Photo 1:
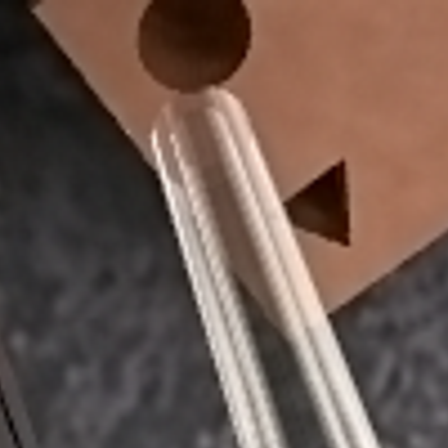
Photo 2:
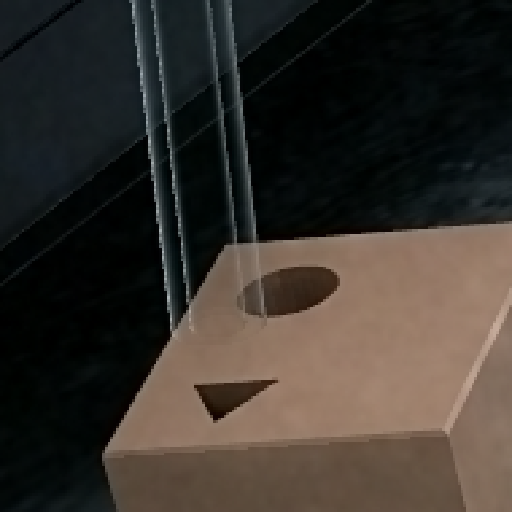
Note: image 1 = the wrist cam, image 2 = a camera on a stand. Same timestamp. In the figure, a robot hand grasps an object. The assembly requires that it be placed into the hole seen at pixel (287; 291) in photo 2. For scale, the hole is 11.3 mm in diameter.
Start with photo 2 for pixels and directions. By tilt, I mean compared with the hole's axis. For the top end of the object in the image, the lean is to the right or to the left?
right
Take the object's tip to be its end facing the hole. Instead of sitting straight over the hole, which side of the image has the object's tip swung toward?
Left
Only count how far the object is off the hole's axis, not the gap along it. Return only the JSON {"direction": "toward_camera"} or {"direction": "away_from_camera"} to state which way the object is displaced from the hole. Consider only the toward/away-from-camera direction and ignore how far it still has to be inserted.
{"direction": "toward_camera"}
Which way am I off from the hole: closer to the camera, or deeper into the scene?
Closer to the camera.
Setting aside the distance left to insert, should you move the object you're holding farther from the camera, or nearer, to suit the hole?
Farther
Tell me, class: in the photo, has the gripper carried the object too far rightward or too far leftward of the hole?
It has carried it too far leftward.
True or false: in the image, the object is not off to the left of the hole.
False
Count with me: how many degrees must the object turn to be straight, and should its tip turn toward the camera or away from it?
2.1 degrees, away from the camera.
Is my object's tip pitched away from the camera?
No.
